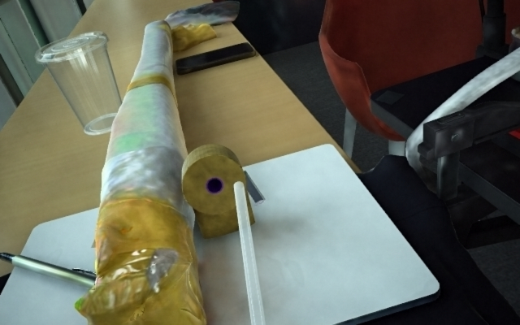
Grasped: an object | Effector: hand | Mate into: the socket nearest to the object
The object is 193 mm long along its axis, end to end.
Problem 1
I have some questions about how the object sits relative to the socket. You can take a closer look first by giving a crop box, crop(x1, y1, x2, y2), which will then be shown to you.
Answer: crop(170, 130, 300, 260)
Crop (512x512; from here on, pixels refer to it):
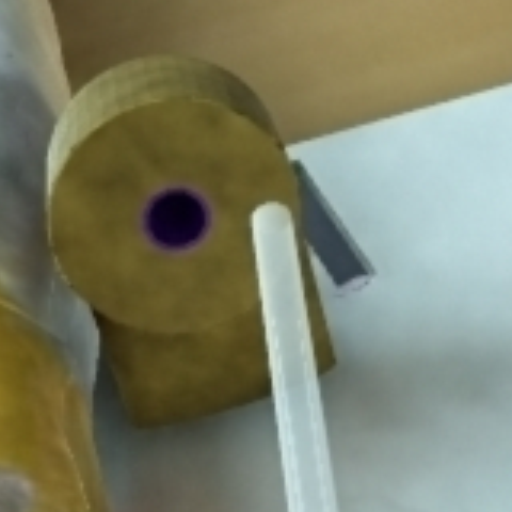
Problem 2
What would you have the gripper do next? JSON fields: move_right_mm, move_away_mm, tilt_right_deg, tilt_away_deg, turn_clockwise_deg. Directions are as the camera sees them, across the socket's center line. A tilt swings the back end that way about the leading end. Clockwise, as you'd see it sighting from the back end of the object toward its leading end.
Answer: {"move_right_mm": -14.4, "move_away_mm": 9.2, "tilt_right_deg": 6, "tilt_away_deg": -17, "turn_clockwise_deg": 0}
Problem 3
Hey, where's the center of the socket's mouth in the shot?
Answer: (176, 219)
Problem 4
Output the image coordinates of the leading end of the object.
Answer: (271, 218)
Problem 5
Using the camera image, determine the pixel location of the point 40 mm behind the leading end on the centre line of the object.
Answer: (300, 416)
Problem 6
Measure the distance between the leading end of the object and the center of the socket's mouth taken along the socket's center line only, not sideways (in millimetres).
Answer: 33.0 mm
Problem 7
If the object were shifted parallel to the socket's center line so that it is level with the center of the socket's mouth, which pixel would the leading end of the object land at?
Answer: (245, 146)
